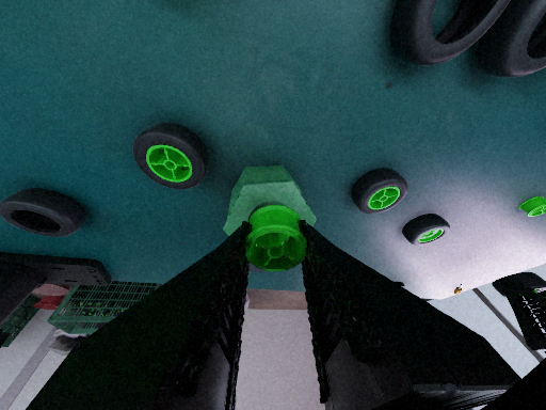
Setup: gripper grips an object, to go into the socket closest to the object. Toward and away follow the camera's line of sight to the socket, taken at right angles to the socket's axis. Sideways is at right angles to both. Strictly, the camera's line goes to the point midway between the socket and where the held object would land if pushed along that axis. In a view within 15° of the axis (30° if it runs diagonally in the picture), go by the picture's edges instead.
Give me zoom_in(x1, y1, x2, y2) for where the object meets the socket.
zoom_in(200, 170, 310, 280)
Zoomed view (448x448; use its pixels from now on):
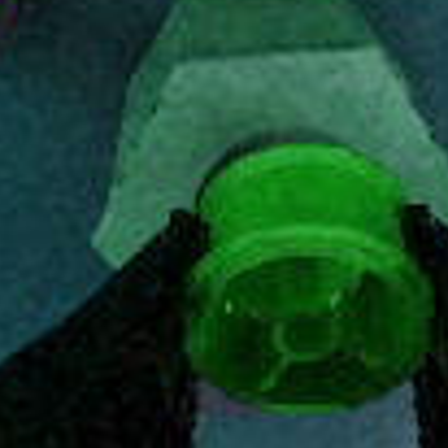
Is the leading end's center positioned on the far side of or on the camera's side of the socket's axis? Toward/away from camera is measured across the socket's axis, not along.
Camera's side
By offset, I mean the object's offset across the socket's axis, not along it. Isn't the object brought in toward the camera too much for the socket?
Yes
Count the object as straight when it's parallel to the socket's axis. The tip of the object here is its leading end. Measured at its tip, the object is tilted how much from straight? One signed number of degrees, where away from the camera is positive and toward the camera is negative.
-15°
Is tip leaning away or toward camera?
toward
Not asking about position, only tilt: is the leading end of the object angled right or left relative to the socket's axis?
Right
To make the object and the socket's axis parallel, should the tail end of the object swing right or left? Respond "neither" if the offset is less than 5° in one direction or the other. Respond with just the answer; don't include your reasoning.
Right
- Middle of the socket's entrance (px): [289, 221]
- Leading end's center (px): [304, 231]
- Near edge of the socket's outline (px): [254, 134]
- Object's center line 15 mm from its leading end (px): [305, 300]
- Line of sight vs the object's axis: 38°
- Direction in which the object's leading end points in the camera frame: [0.00, -0.51, 0.86]
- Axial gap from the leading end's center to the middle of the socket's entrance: 20 mm
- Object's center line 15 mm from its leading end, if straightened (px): [320, 268]
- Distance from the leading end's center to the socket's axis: 5 mm
